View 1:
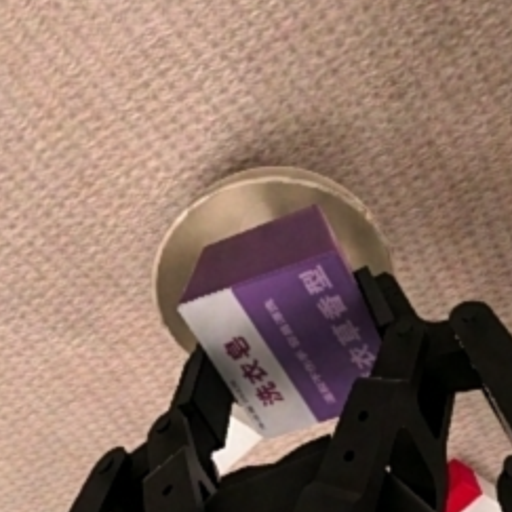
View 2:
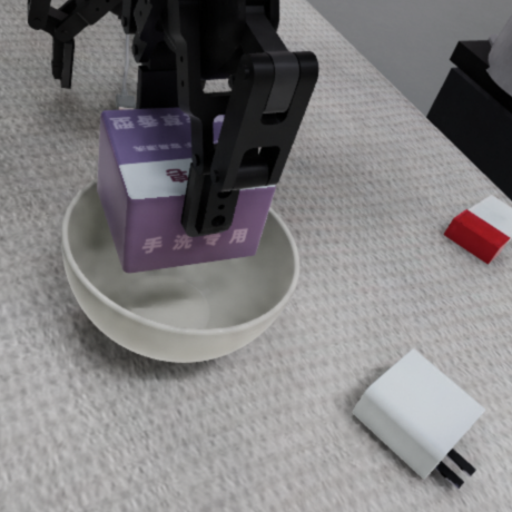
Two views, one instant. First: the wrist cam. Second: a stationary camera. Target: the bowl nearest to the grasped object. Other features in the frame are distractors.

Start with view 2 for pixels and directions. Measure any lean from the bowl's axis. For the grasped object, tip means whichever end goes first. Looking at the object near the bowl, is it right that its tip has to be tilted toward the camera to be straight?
Yes
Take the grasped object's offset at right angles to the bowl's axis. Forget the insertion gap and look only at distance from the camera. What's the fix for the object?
Move it toward the camera.
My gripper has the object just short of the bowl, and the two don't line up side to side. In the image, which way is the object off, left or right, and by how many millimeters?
Left, 6.8 mm
